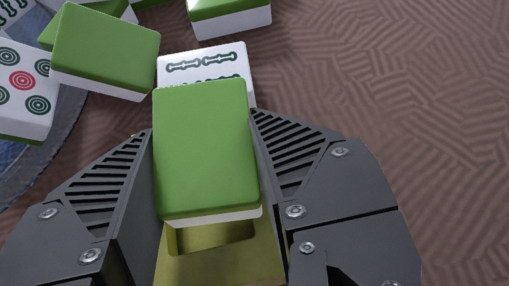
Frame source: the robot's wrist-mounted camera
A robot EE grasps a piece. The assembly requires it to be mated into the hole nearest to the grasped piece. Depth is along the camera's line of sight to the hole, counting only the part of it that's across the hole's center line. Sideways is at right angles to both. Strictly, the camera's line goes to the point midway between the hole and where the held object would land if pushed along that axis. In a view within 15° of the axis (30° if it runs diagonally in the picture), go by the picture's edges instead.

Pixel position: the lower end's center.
(212, 164)

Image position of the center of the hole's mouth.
(203, 190)

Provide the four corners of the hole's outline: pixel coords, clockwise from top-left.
(158, 149), (234, 132), (256, 237), (168, 257)

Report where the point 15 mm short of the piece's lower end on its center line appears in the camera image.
(207, 150)

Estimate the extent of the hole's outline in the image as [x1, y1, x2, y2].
[158, 132, 256, 257]

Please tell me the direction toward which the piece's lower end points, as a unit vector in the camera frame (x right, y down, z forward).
[0.04, 0.39, 0.92]

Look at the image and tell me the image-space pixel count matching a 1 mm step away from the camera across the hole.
2.1

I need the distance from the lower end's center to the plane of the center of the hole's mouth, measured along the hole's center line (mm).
13

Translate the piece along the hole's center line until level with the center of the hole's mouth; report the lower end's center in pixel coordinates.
(218, 175)

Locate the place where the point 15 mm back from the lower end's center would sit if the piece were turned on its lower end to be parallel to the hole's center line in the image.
(204, 148)

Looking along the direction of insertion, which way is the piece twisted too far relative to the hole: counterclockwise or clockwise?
clockwise

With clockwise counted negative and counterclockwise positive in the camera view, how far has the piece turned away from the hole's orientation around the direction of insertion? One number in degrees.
-5°

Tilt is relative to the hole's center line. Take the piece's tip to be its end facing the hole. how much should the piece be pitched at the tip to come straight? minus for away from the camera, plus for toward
+6°

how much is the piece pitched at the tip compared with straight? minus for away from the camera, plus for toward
-6°

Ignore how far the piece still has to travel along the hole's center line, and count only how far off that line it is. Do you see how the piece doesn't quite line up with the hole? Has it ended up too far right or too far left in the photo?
It's ended up too far right.

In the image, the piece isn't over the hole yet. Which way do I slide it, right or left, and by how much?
Left, 9 mm

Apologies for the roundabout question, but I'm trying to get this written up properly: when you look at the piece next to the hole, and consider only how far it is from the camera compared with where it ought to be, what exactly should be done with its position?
Move it closer to the camera

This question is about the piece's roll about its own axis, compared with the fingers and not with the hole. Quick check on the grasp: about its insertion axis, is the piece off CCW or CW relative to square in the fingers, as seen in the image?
CW

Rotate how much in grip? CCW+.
+5°
